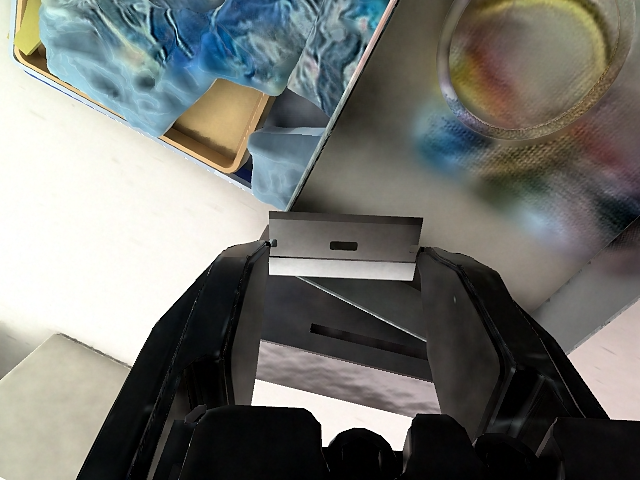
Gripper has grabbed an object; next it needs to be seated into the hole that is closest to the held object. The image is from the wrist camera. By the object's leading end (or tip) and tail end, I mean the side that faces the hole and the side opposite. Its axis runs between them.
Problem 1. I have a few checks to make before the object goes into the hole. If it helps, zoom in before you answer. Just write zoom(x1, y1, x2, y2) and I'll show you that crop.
zoom(200, 90, 590, 480)
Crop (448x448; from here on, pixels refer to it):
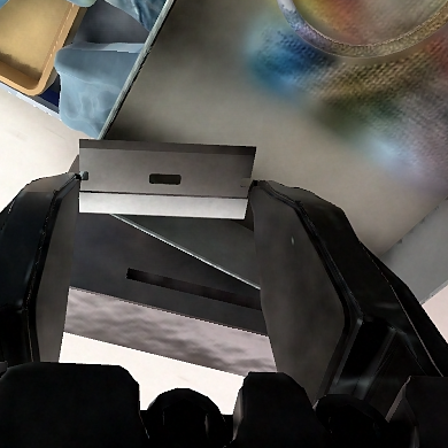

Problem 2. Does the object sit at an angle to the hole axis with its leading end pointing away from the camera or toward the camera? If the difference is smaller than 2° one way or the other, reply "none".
none

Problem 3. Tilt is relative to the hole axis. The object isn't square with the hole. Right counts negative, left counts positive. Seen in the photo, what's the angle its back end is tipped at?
7°

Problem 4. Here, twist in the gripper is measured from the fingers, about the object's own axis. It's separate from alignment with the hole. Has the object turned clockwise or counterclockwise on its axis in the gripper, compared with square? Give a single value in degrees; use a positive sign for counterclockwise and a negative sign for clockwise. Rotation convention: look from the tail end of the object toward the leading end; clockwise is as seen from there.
1

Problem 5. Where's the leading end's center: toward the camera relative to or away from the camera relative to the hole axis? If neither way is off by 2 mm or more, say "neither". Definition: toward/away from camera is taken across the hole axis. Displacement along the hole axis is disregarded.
Toward

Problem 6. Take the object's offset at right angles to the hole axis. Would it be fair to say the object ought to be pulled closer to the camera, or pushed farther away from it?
pushed

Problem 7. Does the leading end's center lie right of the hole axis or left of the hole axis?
Left

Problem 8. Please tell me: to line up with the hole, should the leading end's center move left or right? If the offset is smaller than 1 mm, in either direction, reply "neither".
Right

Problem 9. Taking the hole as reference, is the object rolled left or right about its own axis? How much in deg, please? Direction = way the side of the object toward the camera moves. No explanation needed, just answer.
8° right

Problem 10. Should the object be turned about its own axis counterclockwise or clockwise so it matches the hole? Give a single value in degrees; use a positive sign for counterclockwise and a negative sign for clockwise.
-8
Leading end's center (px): (161, 215)
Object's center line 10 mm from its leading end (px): (165, 179)
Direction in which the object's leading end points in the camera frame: [-0.05, 0.86, 0.51]
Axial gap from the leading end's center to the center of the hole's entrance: 28 mm
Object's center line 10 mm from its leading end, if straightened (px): (170, 180)
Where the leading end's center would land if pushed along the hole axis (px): (141, 295)
